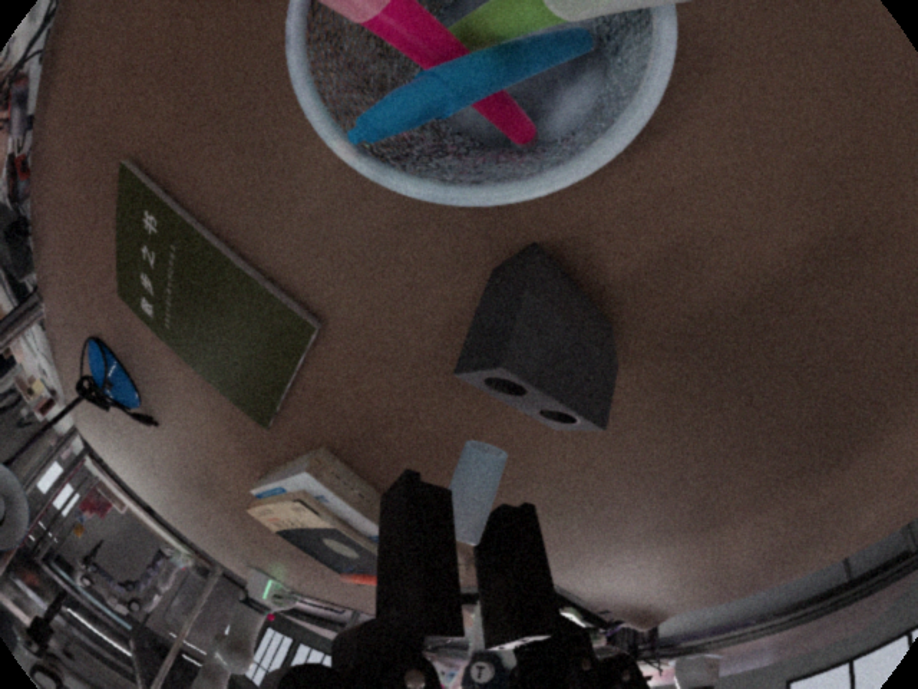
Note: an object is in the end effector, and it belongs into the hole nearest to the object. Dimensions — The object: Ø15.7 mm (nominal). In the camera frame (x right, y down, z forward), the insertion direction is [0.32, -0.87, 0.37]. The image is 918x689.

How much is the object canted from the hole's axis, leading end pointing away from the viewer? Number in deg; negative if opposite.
6

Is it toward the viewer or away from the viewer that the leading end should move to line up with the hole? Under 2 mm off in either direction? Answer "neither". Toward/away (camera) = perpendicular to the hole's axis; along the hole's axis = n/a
Away

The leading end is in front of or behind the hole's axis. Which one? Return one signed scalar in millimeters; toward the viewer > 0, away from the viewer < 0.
9
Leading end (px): [486, 449]
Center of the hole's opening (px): [505, 386]
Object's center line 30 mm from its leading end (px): [457, 531]
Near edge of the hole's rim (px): [507, 379]
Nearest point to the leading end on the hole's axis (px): [484, 452]
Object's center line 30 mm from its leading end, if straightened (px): [458, 531]
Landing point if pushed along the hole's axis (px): [508, 380]
